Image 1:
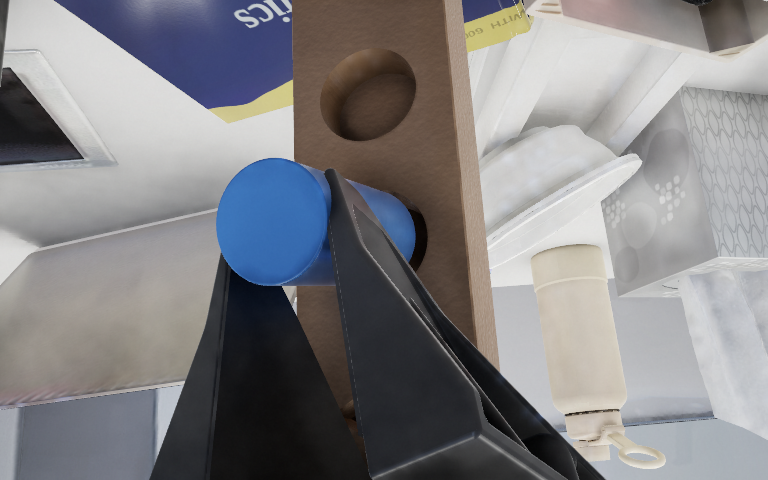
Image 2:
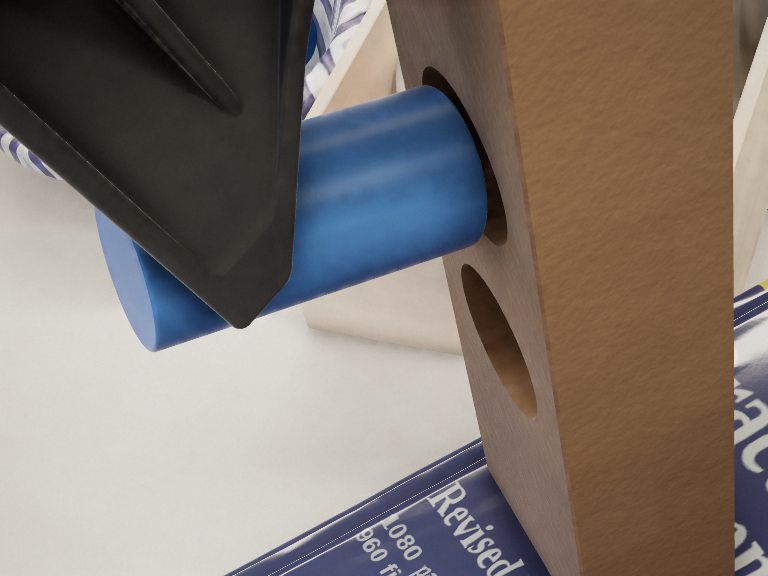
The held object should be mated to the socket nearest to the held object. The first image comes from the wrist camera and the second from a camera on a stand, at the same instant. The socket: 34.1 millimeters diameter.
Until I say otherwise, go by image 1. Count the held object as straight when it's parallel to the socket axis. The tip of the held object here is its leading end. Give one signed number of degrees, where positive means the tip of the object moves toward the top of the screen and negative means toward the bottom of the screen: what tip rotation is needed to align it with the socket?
-12.0

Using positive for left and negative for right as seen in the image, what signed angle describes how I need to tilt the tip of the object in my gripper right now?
3.5°

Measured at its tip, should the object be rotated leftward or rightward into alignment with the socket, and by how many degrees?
Leftward, 3.5°

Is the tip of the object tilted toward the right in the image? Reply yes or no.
yes
